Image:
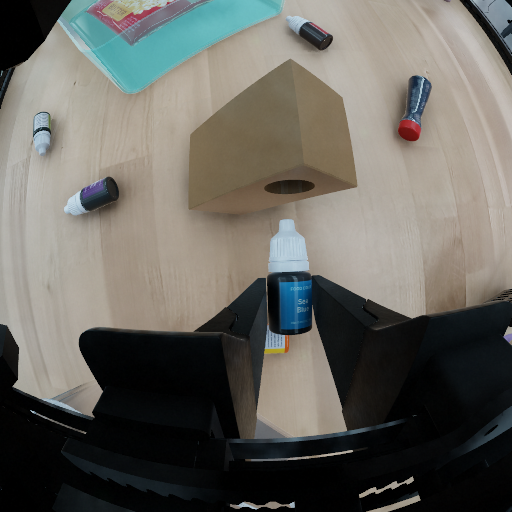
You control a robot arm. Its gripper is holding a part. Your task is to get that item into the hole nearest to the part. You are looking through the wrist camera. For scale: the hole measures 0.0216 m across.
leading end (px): (286, 219)
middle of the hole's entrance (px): (289, 187)
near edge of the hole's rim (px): (289, 179)
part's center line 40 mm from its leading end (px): (290, 313)
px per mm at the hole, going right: 2.4
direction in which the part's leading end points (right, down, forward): [-0.04, -1.00, 0.02]
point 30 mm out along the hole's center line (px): (293, 259)
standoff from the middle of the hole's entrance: 13.3 mm
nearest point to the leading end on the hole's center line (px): (291, 218)
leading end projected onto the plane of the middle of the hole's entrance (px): (284, 189)
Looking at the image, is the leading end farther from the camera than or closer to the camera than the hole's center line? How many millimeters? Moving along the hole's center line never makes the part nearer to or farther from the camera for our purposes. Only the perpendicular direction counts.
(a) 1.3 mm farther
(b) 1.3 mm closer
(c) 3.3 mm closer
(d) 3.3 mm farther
d
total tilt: 0°
